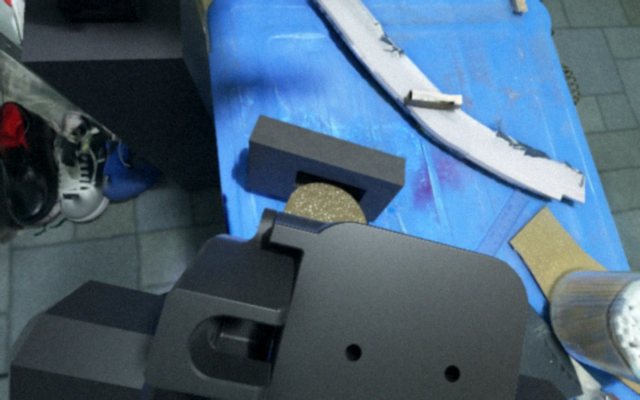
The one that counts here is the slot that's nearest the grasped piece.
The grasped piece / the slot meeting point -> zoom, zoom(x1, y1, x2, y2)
zoom(260, 140, 380, 260)
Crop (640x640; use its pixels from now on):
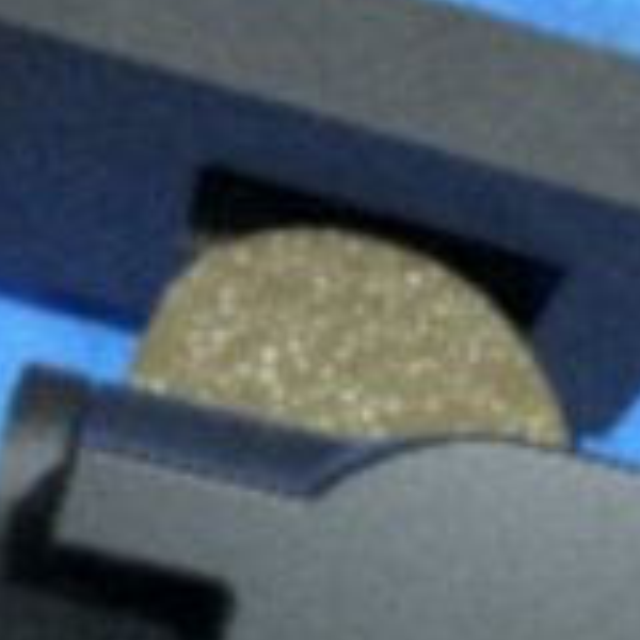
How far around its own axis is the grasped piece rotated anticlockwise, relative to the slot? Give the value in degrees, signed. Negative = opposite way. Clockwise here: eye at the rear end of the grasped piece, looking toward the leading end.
0
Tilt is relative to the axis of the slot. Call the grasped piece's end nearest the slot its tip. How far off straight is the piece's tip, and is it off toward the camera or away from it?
4°, away from the camera
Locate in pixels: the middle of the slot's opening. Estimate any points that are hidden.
(369, 256)
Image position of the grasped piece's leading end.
(365, 271)
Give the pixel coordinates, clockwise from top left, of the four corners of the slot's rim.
(200, 159), (573, 268), (522, 344), (177, 245)
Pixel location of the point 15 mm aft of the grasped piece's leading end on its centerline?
(349, 350)
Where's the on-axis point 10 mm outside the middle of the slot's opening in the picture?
(358, 310)
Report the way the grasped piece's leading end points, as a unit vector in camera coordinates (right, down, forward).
[0.17, -0.78, 0.60]
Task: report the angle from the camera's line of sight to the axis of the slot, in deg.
55 deg
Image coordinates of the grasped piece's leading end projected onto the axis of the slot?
(365, 277)
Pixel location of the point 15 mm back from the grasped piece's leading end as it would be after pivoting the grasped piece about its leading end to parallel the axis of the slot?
(348, 353)
